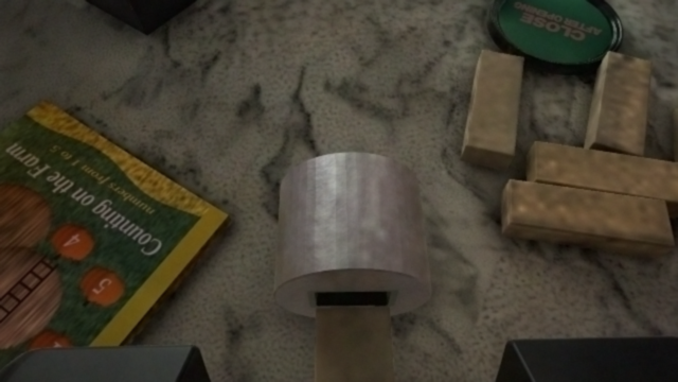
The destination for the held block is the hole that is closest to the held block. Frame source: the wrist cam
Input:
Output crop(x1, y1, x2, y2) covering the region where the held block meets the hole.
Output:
crop(290, 242, 430, 382)
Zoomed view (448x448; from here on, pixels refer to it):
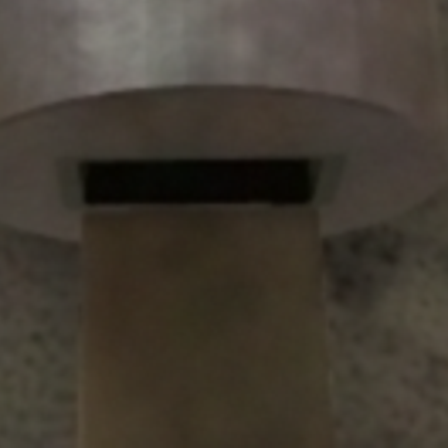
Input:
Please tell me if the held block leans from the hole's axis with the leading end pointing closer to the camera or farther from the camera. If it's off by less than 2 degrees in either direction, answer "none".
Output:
none
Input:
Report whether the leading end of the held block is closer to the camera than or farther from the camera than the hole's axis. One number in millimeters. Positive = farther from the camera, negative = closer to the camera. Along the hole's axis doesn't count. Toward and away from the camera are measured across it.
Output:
-2.7
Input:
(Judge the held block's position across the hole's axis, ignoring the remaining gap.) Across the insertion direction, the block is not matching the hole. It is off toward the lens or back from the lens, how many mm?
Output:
Toward the lens, 2.7 mm.
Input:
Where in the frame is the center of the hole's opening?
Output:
[199, 182]
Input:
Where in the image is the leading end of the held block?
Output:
[200, 225]
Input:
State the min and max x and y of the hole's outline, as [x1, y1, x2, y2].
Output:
[76, 157, 324, 205]
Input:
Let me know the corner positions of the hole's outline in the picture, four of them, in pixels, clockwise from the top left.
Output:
[76, 161], [324, 157], [312, 202], [83, 205]
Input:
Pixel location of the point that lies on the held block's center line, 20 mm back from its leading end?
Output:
[206, 416]
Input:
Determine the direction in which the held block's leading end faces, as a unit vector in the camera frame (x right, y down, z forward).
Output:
[-0.01, -0.85, 0.52]
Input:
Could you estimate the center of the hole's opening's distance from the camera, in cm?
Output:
17.3 cm
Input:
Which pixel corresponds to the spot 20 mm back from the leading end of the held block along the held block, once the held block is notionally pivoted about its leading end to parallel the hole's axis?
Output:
[206, 417]
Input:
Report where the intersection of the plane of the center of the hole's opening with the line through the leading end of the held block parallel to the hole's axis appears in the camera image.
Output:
[199, 175]
